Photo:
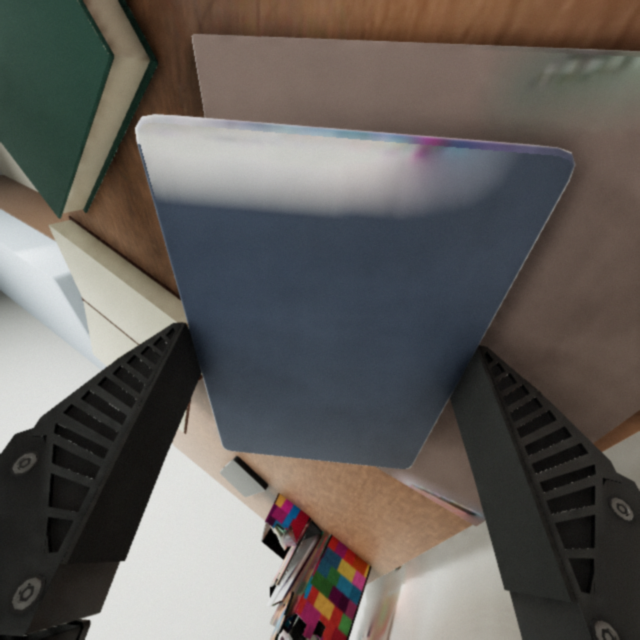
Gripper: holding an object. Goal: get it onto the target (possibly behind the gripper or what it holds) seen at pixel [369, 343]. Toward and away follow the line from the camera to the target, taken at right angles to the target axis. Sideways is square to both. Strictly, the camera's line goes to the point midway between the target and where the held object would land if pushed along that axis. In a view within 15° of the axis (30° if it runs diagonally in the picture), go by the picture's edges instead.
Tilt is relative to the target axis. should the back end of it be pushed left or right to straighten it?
left
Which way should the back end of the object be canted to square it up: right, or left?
It should be canted left.
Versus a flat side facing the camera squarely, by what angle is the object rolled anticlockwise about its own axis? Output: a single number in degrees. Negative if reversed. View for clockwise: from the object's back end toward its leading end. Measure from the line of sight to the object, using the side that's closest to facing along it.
-2
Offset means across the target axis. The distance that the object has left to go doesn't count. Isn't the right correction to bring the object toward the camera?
No
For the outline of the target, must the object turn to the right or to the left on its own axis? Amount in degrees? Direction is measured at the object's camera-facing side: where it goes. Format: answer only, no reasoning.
0°
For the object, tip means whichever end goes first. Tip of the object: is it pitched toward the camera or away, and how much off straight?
Away, 11°
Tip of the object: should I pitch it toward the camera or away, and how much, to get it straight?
Toward, 11°
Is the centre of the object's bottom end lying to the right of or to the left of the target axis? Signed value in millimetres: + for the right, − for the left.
-15.6
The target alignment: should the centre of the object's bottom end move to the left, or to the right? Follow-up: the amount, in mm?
15.6 mm right
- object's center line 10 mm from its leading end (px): (327, 360)
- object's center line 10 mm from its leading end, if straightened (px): (316, 358)
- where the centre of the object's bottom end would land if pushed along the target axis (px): (359, 307)
